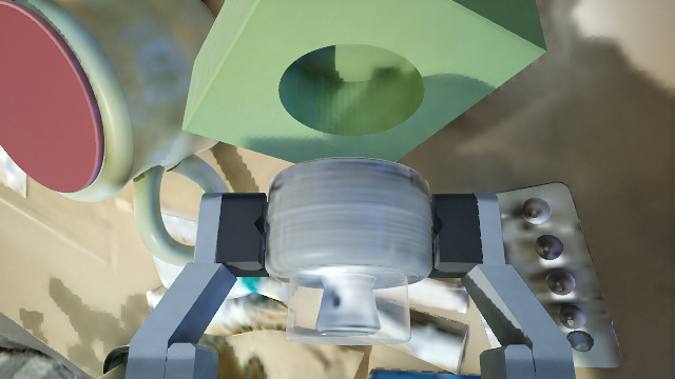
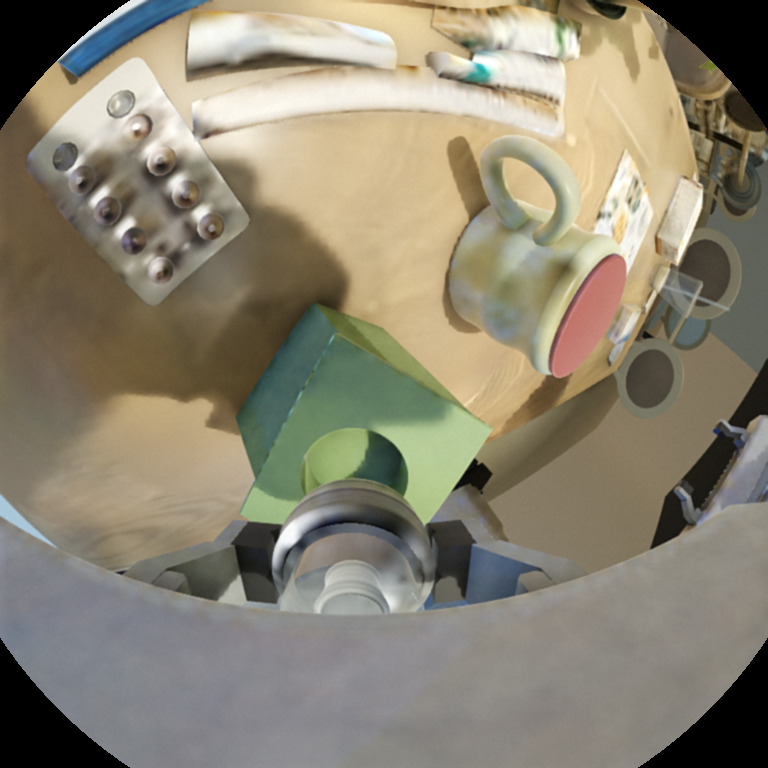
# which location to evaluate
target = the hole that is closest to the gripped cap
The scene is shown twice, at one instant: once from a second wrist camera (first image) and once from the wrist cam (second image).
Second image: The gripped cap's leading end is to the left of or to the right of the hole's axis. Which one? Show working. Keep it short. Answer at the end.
Leading end at (354, 539), hole at (354, 479)
Gap along the axis ≈ 32.6 mm
Pushed straight in, it lands at (355, 490)
Its miss has a component of 2.3 px to the right
Scale that way ≈ 2.59 px/mm
Offset = 2.3 / 2.59 = 0.9 mm
So: Right
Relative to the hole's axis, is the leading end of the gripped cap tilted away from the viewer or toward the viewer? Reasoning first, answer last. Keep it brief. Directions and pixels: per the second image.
If it were straight, the gripped cap would be seen about 36° from end-on
It's seen about 29° from end-on
Its tail end leans 36 - 29 = 7° toward the viewer, so its leading end points away from the viewer
So: Away
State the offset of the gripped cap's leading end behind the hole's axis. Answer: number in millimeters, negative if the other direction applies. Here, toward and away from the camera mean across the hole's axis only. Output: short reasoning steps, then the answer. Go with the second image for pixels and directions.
The second image: leading end at (354, 539), hole at (354, 479)
The first image: leading end at (348, 187), hole at (351, 95)
Let g be the gap along the axis, d the offset away from the second image's camera, and s the offset to the right in the second image
s ≈ 0.9 mm
In the second image it looks 18.1 mm out along the axis: 0.43 g + 0.9 d - 0.01 s = 18.1
In the first image it looks 22.8 mm out along the axis: 0.79 g - 0.61 d - 0.05 s = 22.8
Solving: g = 32.5 mm, d = 4.6 mm
So: 4.6
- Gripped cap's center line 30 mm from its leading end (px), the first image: (348, 308)
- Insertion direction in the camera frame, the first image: [0.02, -0.89, 0.46]
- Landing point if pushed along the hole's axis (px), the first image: (349, 85)
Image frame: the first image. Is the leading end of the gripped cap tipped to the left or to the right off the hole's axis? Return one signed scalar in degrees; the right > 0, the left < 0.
0
